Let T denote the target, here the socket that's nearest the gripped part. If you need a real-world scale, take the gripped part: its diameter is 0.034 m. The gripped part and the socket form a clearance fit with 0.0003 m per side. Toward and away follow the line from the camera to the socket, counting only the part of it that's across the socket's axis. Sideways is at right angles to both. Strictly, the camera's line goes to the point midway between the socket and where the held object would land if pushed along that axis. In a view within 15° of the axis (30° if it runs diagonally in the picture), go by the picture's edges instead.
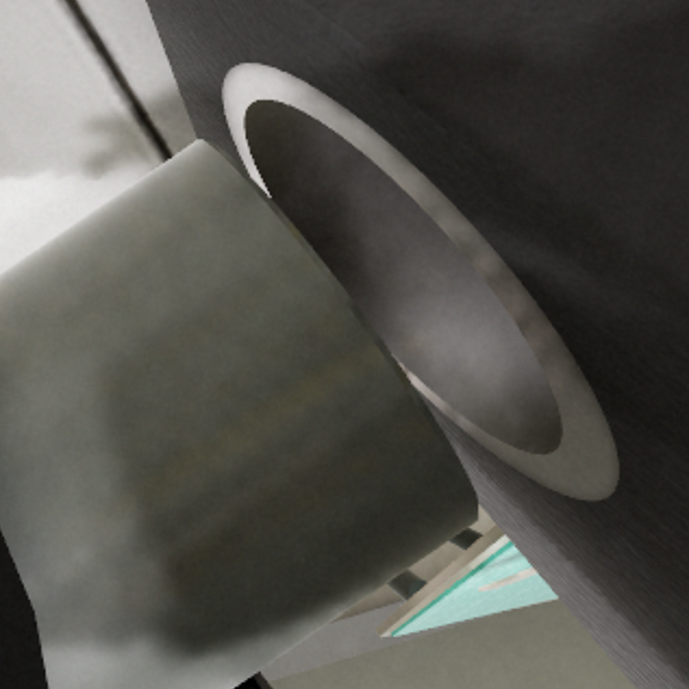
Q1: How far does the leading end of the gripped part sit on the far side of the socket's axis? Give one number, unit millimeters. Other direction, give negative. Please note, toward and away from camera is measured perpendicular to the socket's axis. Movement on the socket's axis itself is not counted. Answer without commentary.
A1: -2
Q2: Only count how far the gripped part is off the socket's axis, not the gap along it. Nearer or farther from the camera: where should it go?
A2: farther
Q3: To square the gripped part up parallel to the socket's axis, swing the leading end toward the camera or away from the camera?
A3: Away
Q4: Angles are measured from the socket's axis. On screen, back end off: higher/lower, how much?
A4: Higher, 2°
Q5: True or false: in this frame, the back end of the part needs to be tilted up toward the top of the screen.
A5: False
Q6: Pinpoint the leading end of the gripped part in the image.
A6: (318,306)
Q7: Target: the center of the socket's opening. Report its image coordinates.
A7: (368,266)
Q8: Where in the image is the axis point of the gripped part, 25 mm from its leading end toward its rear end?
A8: (67,478)
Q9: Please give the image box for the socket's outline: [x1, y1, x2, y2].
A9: [243, 99, 562, 452]
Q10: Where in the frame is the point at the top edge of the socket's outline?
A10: (243,120)
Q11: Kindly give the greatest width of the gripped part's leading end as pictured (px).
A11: 471 px
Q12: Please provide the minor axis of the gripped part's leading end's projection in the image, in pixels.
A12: 50 px
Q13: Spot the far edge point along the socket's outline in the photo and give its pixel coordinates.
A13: (336,291)
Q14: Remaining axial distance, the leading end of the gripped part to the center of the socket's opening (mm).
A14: 6 mm
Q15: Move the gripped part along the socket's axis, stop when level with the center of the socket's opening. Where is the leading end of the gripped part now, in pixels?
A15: (374,265)
